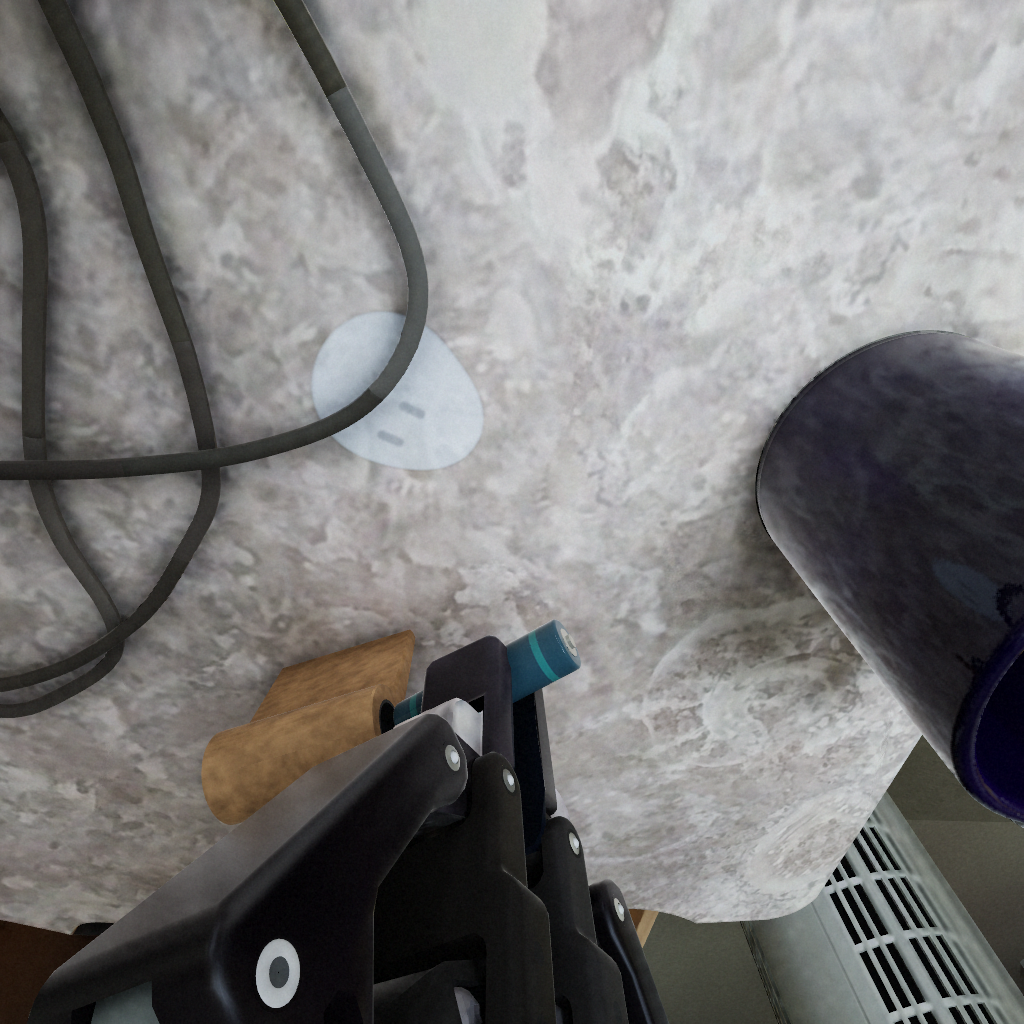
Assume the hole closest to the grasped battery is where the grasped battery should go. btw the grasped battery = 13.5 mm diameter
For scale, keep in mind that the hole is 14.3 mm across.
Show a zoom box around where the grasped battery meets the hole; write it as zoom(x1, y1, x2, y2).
zoom(310, 550, 580, 820)
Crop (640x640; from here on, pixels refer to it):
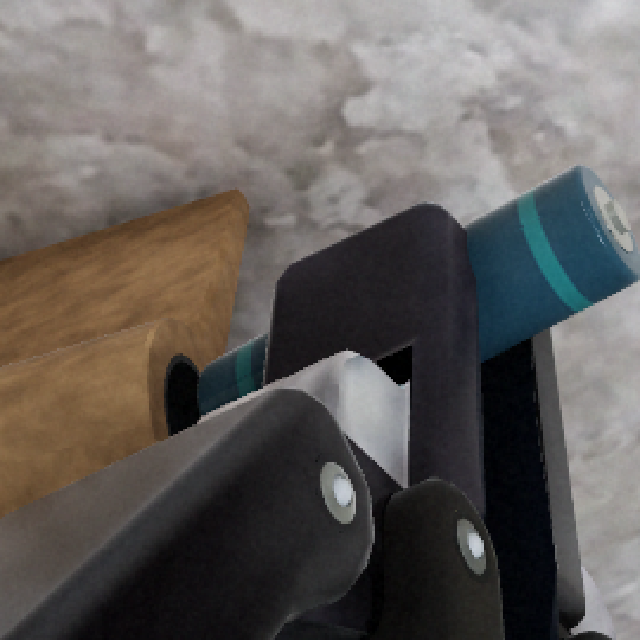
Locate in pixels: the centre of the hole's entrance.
(193, 425)
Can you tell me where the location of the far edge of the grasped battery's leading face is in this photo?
(257, 412)
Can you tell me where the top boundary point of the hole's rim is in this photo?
(179, 361)
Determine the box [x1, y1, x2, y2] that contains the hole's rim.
[167, 361, 218, 490]
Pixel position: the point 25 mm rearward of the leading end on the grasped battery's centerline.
(418, 322)
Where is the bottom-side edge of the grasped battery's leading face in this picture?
(253, 481)
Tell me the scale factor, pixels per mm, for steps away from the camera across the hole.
3.2
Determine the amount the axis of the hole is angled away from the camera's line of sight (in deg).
69.7
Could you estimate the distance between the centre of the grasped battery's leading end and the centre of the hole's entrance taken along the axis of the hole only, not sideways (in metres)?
0.0051
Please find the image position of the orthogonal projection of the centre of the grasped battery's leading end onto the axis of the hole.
(235, 412)
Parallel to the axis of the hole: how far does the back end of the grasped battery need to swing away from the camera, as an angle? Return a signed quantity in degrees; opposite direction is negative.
9.6
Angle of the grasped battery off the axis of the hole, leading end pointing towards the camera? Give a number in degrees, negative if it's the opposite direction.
-9.6
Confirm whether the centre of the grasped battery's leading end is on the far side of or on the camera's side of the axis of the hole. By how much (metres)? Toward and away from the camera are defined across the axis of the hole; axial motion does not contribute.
0.0027 m to the camera's side
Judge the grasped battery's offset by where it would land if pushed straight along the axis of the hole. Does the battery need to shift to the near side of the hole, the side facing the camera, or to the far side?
far
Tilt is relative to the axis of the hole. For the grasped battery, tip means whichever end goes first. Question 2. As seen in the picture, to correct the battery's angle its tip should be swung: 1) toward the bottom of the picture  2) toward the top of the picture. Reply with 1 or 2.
2
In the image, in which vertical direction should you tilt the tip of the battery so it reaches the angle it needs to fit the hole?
Up
